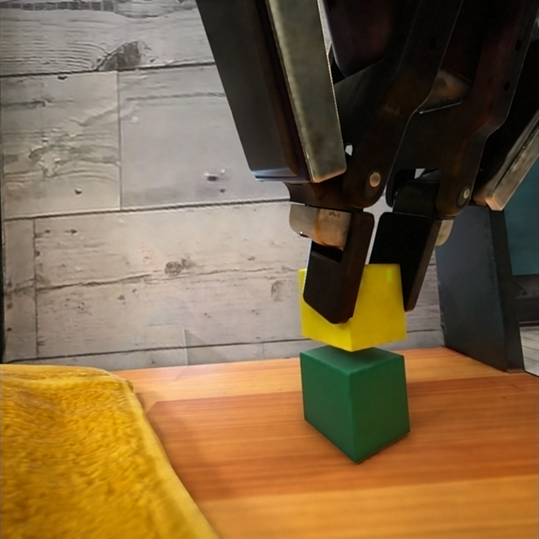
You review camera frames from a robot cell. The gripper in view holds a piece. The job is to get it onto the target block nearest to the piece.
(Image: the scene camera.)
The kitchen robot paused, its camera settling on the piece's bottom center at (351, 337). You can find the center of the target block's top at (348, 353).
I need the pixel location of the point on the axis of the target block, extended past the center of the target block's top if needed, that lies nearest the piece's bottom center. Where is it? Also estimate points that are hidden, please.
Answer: (347, 338)
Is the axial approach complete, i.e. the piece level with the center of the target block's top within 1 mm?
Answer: No
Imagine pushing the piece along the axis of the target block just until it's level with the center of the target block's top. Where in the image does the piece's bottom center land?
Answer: (352, 352)
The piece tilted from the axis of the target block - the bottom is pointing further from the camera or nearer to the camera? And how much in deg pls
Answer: Nearer, 2°
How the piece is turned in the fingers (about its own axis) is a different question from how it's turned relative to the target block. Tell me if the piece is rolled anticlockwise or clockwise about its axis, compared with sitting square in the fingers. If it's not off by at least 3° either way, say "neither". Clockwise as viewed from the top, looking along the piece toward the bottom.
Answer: neither
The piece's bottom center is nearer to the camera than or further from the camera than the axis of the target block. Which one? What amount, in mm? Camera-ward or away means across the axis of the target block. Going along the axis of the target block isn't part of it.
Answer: Further, 1.2 mm
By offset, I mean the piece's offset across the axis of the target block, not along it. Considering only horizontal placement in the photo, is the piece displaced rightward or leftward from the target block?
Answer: It's displaced rightward.
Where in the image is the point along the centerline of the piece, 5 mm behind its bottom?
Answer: (350, 325)
